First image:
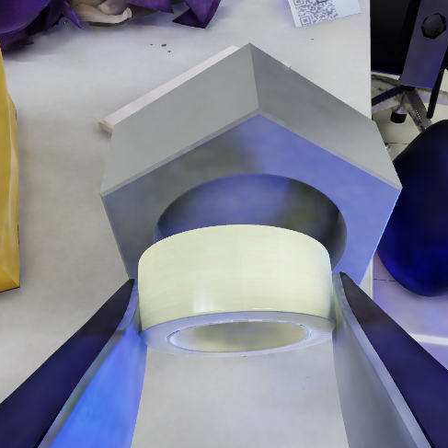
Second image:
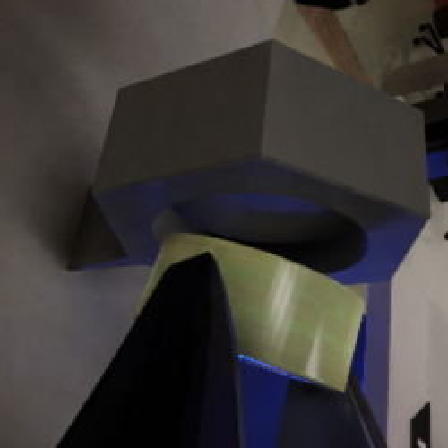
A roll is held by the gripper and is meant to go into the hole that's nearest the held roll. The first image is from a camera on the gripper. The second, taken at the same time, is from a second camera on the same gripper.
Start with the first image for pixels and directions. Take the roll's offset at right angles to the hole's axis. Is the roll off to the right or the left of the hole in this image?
The left
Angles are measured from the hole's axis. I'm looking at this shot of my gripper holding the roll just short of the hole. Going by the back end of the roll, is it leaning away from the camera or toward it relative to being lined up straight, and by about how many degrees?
Away from the camera, 16°
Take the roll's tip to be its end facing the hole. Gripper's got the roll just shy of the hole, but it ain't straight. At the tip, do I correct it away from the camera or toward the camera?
Away
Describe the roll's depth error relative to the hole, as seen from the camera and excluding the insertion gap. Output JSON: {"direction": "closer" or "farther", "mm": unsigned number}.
{"direction": "closer", "mm": 5}
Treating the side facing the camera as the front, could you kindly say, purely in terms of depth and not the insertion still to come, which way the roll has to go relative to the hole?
Toward the back
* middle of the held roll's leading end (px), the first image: (235, 268)
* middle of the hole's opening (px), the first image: (251, 250)
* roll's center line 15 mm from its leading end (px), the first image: (238, 327)
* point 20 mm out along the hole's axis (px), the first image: (257, 314)
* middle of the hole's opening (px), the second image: (261, 243)
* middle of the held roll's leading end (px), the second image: (263, 273)
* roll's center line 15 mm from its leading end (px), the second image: (240, 343)
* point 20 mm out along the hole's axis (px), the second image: (253, 330)
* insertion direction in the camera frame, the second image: [0.06, -0.86, 0.50]
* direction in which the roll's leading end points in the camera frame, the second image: [0.30, -0.88, 0.36]
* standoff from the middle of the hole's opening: 9 mm
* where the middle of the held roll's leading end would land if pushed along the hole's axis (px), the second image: (267, 233)
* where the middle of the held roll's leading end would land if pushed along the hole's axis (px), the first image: (233, 239)
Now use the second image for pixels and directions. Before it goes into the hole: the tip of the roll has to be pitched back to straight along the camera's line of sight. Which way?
Away from the lens
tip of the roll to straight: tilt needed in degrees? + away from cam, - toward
+9°
